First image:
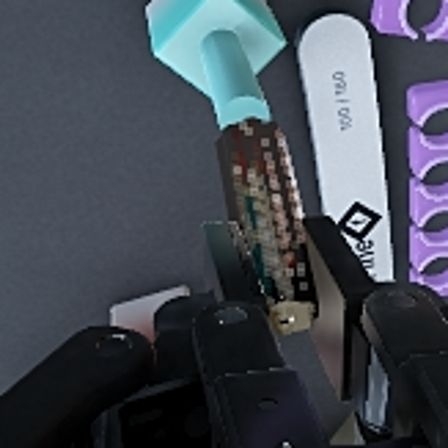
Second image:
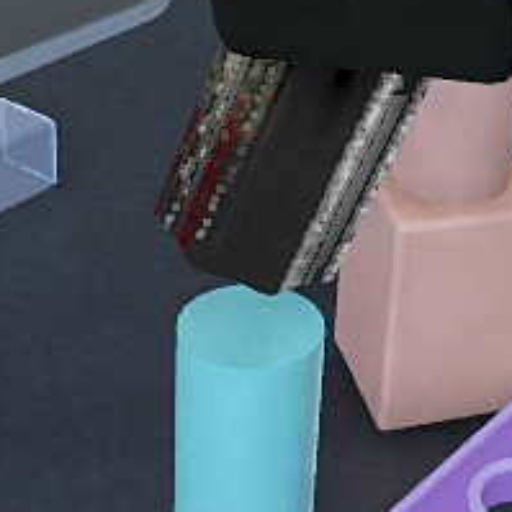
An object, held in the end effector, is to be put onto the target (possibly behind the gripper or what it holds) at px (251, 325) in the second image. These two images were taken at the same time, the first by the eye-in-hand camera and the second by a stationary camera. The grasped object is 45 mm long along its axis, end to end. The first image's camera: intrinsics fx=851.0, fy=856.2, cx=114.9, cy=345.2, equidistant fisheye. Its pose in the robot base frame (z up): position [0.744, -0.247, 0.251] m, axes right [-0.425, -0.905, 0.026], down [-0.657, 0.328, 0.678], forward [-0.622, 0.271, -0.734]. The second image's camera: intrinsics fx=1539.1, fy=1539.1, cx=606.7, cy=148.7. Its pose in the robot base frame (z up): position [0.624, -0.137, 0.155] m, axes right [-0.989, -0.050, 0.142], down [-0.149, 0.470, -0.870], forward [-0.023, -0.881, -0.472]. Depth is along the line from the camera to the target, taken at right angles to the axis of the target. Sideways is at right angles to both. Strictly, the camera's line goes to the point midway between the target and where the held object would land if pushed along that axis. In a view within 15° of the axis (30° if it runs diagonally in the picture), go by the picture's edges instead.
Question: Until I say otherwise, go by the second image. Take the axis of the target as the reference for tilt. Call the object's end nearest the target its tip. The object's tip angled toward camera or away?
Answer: away
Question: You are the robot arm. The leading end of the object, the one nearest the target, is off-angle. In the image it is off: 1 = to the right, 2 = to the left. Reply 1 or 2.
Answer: 2
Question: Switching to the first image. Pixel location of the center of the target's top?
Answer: (244, 119)
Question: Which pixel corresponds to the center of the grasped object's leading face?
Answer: (250, 140)
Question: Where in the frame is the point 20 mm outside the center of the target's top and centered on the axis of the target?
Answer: (259, 163)
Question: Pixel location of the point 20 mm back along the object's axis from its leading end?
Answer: (265, 213)
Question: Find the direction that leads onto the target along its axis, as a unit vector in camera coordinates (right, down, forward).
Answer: [-0.03, -0.68, 0.73]
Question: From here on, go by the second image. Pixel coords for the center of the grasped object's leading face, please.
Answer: (252, 222)
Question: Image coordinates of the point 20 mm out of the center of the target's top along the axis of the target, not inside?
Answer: (260, 109)
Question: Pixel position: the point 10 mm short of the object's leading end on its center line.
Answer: (294, 129)
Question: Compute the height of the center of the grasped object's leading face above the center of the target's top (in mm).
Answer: 10
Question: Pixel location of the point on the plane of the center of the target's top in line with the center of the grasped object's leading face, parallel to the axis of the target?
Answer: (248, 327)
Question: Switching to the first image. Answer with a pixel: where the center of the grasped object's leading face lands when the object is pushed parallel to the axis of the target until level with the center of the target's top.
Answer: (243, 119)
